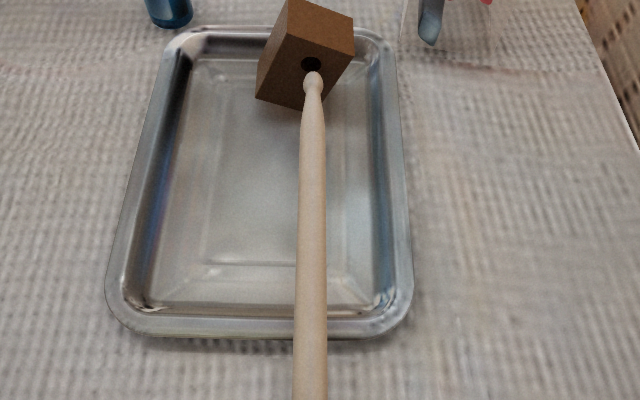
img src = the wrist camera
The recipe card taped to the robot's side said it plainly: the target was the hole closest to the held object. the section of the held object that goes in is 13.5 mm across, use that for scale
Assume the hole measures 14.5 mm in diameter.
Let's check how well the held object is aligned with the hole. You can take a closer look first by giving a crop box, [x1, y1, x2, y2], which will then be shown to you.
[250, 30, 370, 150]
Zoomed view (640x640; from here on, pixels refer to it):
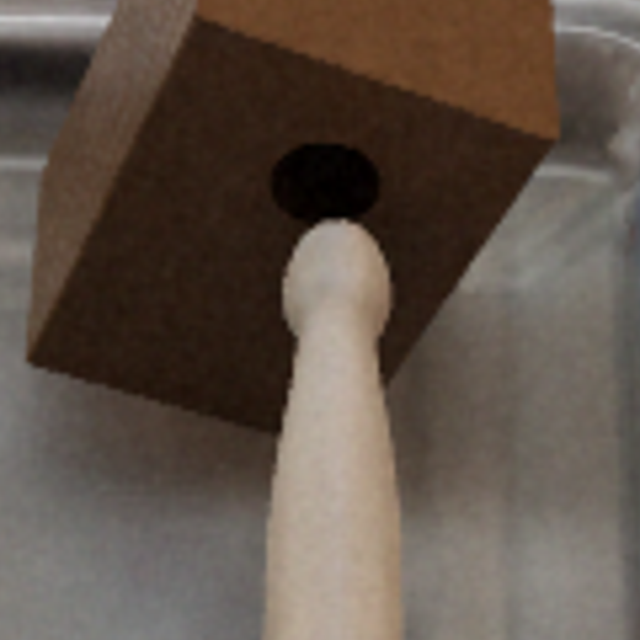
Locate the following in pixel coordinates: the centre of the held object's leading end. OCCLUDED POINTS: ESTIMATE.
[337, 235]
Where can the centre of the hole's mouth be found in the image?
[325, 184]
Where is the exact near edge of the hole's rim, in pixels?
[325, 142]
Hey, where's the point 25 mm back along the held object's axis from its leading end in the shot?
[336, 373]
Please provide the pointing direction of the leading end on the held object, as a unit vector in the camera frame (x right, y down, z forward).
[0.00, -0.83, 0.56]
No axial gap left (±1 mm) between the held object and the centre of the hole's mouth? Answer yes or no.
no
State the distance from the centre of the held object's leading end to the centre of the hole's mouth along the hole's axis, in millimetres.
8.5
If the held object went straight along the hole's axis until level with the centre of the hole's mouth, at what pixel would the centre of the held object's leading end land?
[338, 186]
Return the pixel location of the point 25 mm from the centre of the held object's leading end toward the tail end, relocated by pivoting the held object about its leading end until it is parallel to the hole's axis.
[336, 388]
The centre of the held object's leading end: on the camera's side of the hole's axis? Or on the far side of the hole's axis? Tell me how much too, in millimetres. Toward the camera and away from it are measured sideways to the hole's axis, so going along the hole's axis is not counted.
0.3 mm to the far side
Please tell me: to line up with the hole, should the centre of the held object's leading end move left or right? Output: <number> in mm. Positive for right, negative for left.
-1.7
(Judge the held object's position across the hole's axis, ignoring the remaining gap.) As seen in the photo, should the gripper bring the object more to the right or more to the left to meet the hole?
It should bring it more to the left.
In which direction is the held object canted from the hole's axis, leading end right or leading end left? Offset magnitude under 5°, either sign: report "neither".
neither
